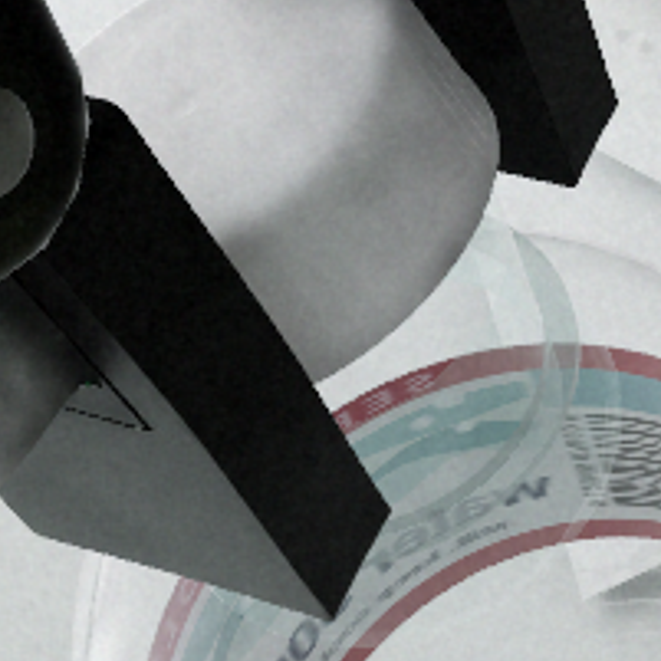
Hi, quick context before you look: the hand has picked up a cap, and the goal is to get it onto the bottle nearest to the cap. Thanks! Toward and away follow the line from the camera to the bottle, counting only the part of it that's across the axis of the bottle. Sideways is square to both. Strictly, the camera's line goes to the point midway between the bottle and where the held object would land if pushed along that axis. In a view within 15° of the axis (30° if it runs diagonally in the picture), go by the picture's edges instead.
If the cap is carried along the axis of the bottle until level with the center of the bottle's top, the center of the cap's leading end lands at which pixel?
x=363, y=365

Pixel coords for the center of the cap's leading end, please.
x=292, y=226

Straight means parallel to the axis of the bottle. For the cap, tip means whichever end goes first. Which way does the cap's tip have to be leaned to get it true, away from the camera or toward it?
Away

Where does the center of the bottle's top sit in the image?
x=365, y=366

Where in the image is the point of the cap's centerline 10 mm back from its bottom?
x=194, y=116

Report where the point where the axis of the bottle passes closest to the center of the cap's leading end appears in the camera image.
x=294, y=227

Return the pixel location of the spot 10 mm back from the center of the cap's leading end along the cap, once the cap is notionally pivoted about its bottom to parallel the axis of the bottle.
x=237, y=119
